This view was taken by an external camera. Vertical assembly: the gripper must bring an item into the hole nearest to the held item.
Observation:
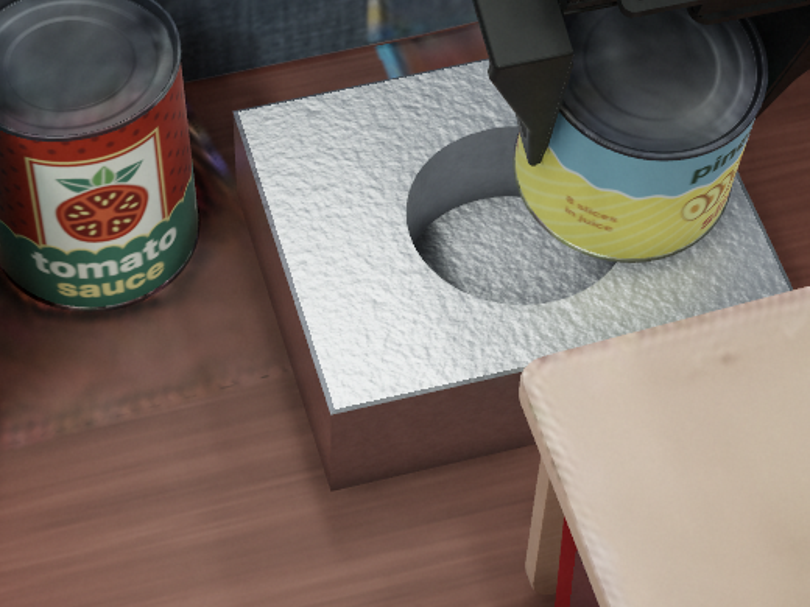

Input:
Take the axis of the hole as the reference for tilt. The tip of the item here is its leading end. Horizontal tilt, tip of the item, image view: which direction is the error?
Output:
Left

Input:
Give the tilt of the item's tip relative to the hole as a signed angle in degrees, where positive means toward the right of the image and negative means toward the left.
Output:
-3°

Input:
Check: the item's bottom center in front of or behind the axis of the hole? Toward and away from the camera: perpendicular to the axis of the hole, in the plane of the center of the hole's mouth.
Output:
Behind

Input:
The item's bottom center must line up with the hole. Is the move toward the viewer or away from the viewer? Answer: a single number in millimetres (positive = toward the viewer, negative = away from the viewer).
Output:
17.6

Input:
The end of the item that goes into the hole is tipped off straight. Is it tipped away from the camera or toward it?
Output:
away
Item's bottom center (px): [622, 168]
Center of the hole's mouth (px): [517, 213]
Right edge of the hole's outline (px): [630, 227]
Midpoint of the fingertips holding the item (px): [633, 124]
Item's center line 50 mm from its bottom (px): [648, 71]
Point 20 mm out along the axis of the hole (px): [522, 170]
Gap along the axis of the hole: 5.1 mm
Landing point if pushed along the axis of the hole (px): [620, 178]
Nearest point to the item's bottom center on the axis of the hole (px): [518, 202]
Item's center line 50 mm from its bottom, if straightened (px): [640, 53]
